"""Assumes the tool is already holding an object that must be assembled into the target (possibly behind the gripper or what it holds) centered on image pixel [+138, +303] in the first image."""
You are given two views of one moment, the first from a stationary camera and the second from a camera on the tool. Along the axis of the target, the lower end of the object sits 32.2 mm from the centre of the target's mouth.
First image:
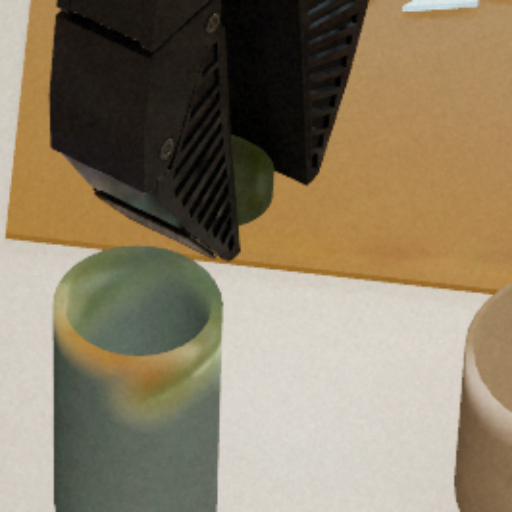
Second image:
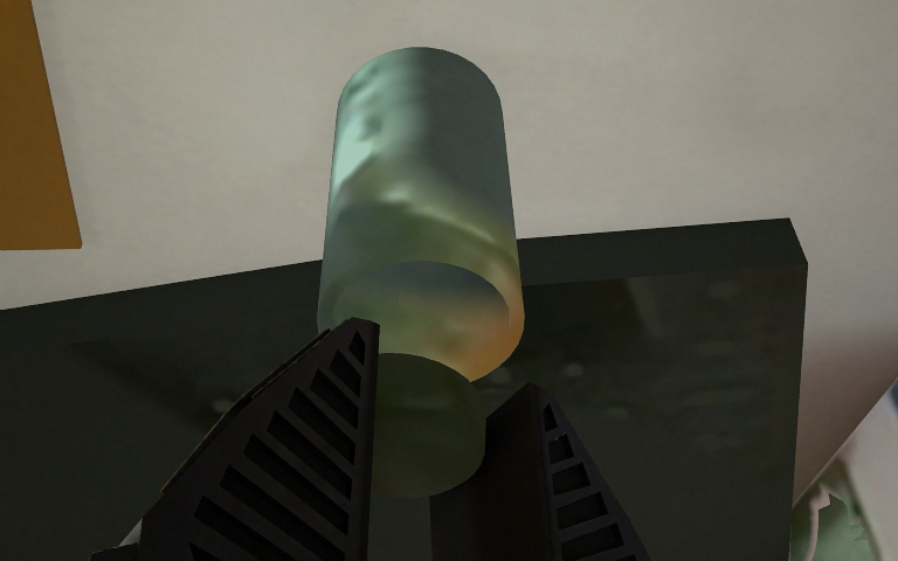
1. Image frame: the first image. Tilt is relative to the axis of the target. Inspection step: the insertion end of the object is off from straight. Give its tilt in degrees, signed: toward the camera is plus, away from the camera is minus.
5°

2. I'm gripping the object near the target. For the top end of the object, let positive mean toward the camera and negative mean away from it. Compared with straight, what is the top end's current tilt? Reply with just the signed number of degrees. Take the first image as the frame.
-5

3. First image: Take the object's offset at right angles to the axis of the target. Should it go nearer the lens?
Yes

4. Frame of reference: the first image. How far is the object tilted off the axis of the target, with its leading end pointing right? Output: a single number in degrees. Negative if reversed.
-1
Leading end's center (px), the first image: [213, 192]
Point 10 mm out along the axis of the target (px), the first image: [138, 271]
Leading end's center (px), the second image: [399, 410]
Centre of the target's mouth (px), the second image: [421, 326]
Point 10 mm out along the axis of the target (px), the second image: [421, 367]
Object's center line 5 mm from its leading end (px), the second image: [396, 437]
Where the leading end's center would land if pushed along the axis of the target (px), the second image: [401, 262]
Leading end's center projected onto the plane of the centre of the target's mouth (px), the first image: [210, 297]

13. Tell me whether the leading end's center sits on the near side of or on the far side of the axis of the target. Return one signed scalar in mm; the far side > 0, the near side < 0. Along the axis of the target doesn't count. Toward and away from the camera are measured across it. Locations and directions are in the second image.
-16.0

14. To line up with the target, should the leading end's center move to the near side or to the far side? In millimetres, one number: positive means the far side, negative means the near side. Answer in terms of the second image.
16.0
